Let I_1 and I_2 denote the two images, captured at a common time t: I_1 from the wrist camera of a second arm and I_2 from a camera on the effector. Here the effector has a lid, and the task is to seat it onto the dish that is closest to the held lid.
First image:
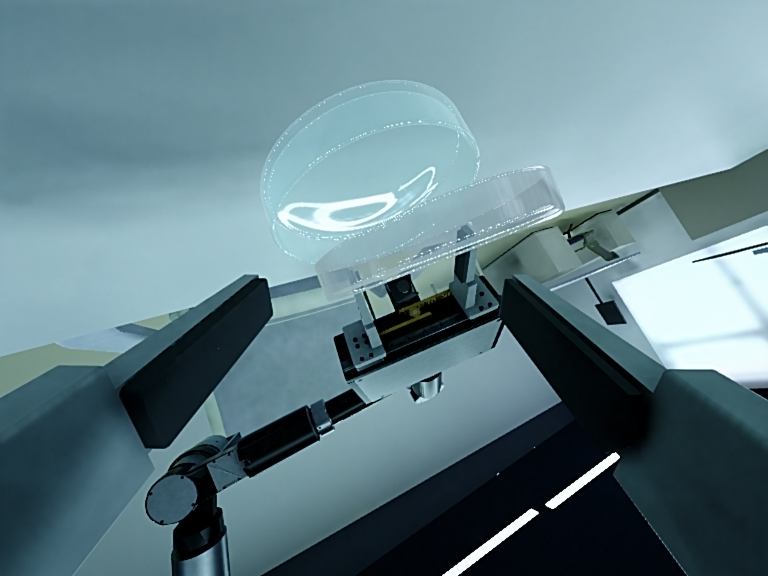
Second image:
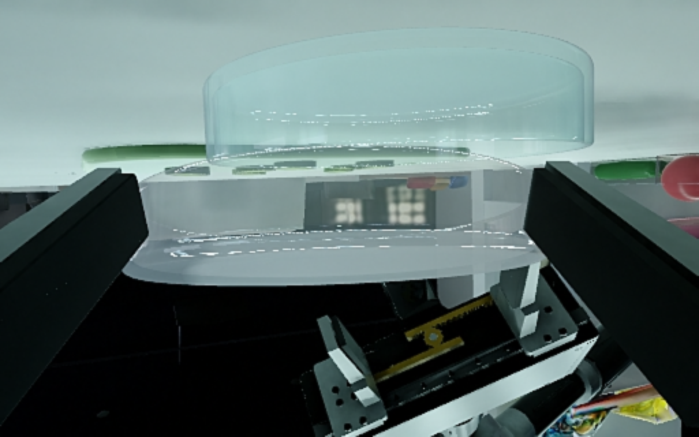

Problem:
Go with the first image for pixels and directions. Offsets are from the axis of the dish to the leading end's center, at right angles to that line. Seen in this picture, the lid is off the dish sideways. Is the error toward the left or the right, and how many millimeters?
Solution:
Toward the right, 15 mm
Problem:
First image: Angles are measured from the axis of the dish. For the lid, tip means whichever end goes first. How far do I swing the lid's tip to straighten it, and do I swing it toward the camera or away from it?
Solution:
15°, away from the camera
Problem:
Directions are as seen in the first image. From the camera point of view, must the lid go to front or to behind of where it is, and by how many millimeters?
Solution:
To front, 4 mm
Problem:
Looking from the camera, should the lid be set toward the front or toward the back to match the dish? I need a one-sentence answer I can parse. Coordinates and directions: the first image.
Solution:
It should be set toward the front.
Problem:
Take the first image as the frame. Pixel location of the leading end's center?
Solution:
[423, 228]
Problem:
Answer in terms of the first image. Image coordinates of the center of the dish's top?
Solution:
[380, 214]
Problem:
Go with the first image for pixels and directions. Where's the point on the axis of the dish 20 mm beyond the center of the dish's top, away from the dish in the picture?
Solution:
[396, 251]
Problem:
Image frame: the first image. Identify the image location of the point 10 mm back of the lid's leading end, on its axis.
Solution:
[431, 248]
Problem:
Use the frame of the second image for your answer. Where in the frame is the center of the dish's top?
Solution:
[392, 158]
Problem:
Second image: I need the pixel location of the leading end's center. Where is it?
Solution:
[336, 211]
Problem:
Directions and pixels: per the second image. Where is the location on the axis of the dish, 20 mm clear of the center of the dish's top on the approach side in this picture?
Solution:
[395, 230]
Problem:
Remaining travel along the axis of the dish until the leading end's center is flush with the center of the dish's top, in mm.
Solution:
14 mm
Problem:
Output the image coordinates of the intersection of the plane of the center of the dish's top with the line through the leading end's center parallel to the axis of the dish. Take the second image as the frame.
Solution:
[334, 160]
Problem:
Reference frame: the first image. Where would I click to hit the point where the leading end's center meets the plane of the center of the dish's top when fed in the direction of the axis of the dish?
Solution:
[412, 203]
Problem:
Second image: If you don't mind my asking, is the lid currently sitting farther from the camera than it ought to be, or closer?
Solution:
closer
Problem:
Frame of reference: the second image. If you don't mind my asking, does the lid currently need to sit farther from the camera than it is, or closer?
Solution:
farther
